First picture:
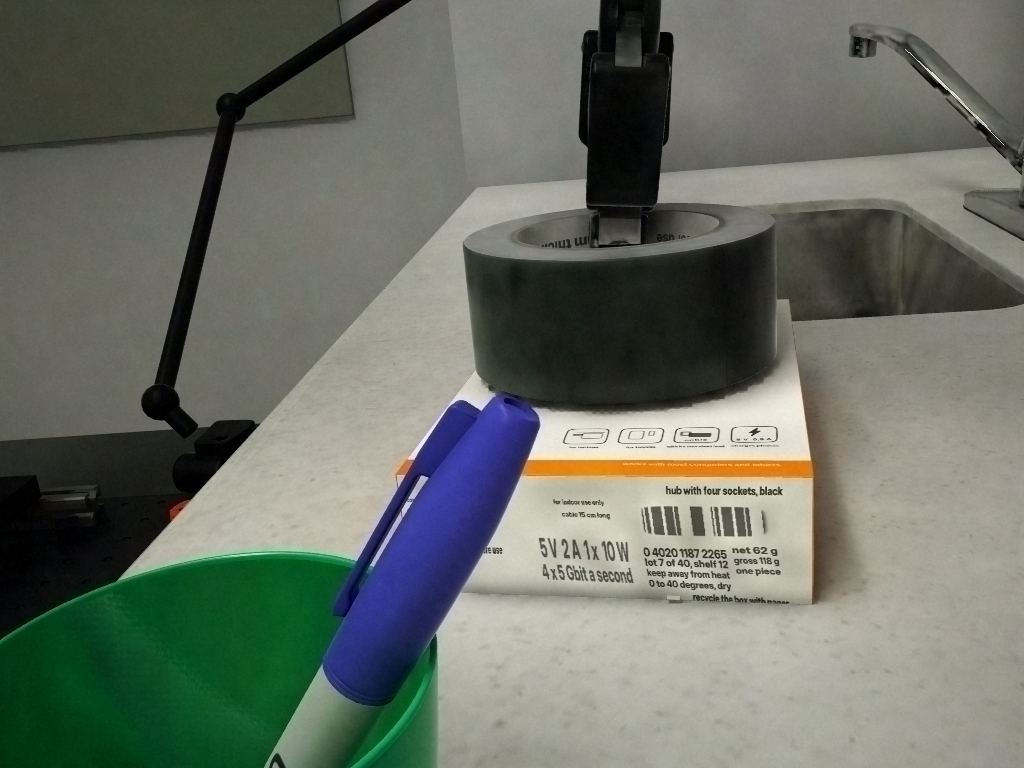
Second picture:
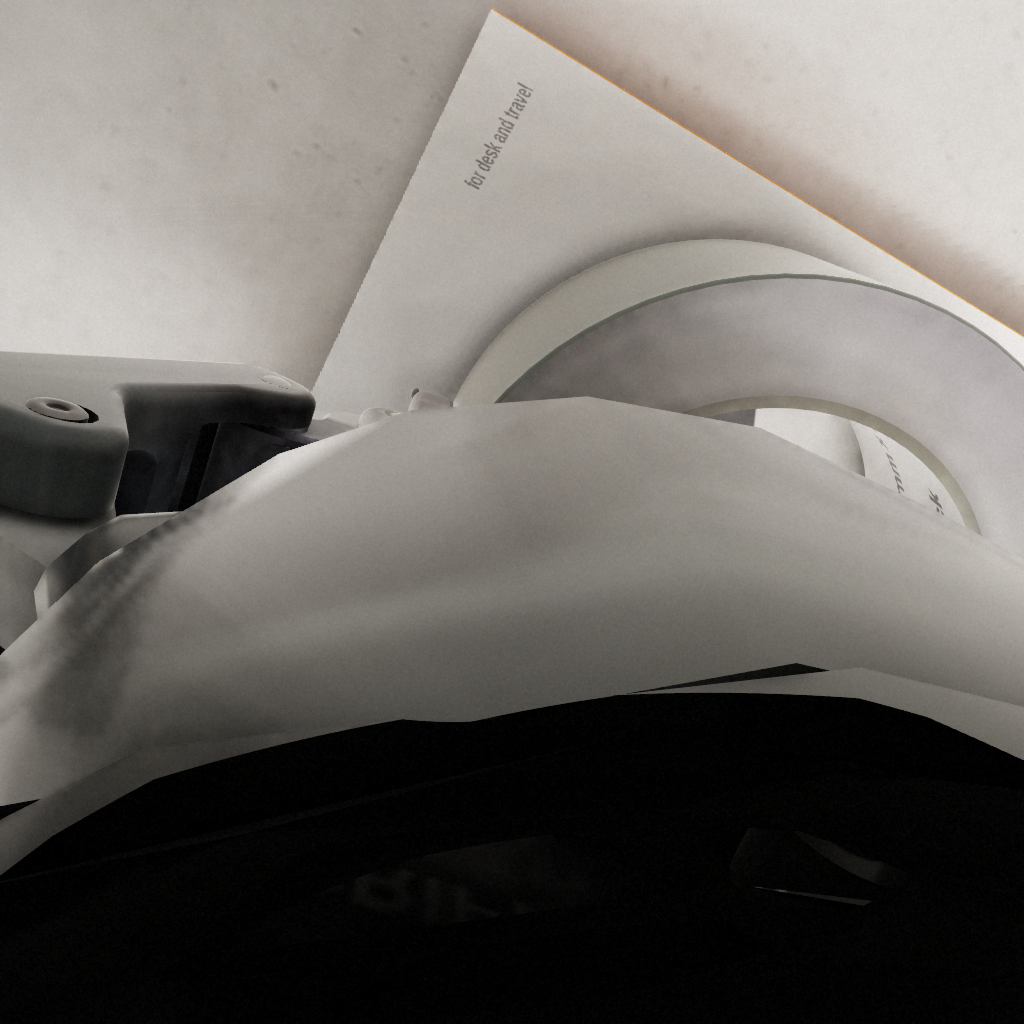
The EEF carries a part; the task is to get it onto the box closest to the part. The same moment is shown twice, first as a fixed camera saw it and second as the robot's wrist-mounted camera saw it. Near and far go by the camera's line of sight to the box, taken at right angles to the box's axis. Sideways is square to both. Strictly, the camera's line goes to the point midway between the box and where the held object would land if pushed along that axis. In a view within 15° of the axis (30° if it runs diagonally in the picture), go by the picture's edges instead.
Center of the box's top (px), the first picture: (629, 369)
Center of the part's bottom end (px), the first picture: (623, 354)
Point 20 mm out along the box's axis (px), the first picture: (626, 319)
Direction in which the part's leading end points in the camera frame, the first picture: [0.09, 0.95, 0.31]
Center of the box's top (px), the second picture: (736, 514)
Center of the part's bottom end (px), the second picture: (692, 512)
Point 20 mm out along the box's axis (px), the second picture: (761, 552)
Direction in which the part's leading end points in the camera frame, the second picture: [-0.01, -0.38, 0.92]
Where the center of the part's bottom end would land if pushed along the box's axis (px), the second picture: (690, 506)
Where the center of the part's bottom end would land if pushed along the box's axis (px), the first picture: (623, 361)

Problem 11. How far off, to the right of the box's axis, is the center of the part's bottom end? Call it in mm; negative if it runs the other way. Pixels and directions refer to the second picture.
-8.0

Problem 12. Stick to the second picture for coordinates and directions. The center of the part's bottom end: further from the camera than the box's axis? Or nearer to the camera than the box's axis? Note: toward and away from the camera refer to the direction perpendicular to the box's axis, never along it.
Nearer

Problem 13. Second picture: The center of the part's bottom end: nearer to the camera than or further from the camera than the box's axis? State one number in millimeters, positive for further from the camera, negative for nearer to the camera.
-7.5

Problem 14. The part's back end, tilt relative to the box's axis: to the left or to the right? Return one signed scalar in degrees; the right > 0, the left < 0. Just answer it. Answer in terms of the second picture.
0

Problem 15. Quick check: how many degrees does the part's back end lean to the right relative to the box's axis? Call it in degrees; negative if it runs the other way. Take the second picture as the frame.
0

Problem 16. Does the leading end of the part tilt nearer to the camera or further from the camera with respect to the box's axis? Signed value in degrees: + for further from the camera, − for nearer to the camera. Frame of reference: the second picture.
1
